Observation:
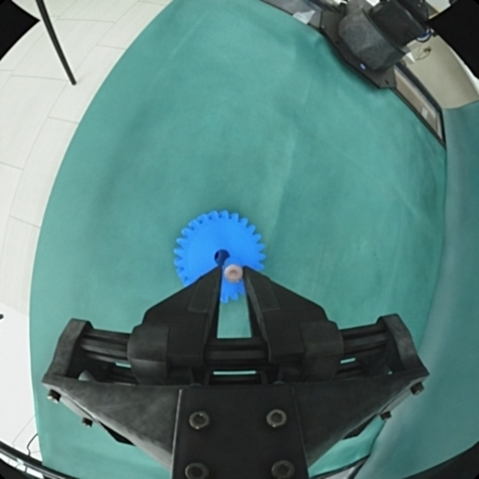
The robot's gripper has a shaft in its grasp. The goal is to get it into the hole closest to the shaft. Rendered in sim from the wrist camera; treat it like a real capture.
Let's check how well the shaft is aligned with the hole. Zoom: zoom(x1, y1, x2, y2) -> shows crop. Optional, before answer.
zoom(190, 210, 290, 310)
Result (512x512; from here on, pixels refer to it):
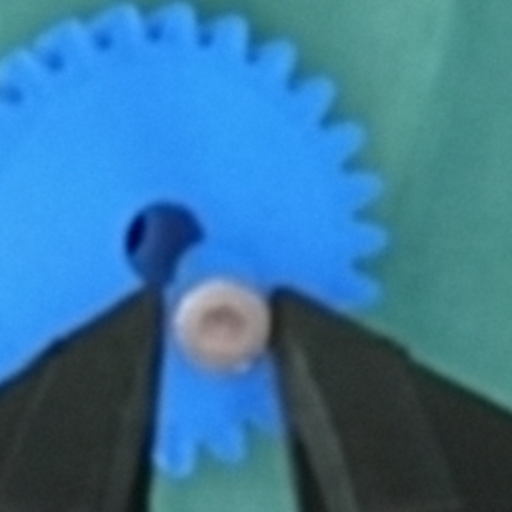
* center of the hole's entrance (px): (166, 243)
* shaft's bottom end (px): (213, 276)
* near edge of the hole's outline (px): (128, 230)
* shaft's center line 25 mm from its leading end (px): (217, 298)
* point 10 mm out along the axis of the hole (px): (181, 248)
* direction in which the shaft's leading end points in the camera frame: [-0.06, -0.02, 1.00]
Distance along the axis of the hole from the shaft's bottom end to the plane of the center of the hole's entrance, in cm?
Unclear from nearly end-on: probably 0.00 to 1.90 cm. A side view would settle it.
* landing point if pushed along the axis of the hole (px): (199, 272)
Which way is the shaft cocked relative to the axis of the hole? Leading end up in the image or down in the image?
up
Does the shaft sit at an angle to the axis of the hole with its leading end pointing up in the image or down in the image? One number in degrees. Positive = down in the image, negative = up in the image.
-6
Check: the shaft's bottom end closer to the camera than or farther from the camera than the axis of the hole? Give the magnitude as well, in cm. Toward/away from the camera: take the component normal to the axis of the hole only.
0.71 cm farther
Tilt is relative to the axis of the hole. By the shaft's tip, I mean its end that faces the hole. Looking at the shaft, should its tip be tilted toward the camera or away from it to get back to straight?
toward
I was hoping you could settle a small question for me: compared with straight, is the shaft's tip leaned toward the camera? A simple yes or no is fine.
No
